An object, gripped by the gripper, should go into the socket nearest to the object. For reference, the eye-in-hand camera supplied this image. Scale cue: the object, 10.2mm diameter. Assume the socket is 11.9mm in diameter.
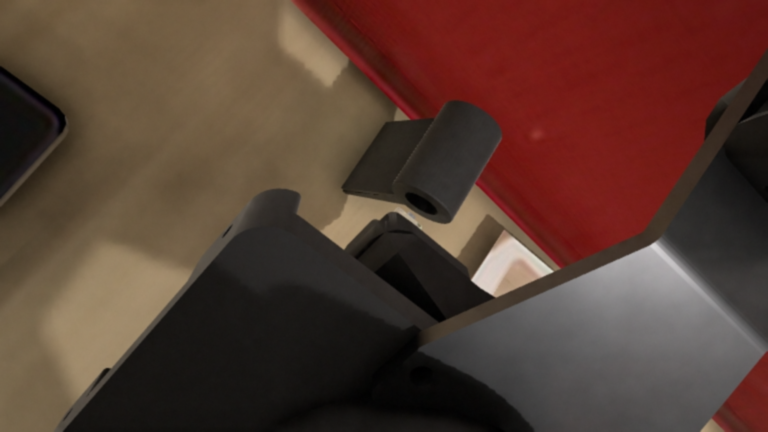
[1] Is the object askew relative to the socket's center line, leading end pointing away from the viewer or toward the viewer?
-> Toward

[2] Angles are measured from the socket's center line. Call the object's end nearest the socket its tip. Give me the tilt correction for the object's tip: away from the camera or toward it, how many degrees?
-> Away from the camera, 18°

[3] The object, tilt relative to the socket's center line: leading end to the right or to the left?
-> Right

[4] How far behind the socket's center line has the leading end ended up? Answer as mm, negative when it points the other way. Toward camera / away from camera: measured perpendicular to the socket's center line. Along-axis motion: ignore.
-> 3.2

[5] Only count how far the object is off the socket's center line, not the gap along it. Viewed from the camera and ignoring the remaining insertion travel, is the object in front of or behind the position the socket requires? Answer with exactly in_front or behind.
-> behind
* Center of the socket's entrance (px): (421, 203)
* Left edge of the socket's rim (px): (404, 193)
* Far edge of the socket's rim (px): (417, 208)
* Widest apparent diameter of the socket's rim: 38 px
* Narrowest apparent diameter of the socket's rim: 12 px
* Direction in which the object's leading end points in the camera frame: [0.64, -0.77, -0.04]
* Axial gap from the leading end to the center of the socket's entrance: 3.5 mm
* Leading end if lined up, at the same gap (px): (415, 212)
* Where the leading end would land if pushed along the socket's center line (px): (418, 205)
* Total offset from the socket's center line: 3.2 mm
